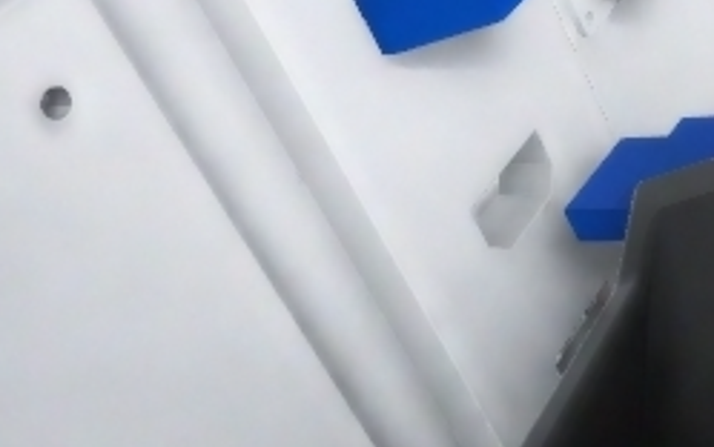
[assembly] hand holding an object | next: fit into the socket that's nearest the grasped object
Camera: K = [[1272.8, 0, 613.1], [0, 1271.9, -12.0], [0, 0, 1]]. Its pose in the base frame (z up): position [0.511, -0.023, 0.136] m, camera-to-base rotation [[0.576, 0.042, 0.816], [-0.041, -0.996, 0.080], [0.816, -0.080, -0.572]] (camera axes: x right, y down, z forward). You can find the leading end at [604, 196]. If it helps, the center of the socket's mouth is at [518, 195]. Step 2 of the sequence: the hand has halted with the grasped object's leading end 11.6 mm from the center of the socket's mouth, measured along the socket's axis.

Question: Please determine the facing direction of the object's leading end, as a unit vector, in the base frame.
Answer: [0.05, -0.03, -1.00]
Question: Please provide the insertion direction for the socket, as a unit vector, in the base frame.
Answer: [0.00, 0.00, -1.00]
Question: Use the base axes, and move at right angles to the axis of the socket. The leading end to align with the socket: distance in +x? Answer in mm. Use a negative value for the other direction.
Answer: -5.4
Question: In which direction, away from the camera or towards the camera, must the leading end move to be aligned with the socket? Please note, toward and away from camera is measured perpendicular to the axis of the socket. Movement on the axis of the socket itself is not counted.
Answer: towards
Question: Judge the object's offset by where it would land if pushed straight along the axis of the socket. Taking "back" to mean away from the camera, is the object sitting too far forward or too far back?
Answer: too far back
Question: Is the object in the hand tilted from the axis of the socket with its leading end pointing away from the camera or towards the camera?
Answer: away
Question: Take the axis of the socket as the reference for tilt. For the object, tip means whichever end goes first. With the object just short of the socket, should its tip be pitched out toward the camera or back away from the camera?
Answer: Out toward the camera
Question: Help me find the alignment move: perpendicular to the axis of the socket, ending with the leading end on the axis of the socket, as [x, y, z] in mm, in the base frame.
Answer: [-5.4, 0.4, 0.0]
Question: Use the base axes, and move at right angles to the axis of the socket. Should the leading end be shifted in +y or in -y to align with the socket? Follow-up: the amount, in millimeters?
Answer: 0.4 mm +y
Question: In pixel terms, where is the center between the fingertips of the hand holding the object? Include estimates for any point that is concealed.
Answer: [699, 211]
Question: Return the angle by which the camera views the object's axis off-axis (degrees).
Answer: 51
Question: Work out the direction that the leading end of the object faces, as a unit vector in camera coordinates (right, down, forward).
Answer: [-0.78, 0.11, 0.61]
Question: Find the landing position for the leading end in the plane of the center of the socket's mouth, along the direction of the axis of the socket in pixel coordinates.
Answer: [541, 195]
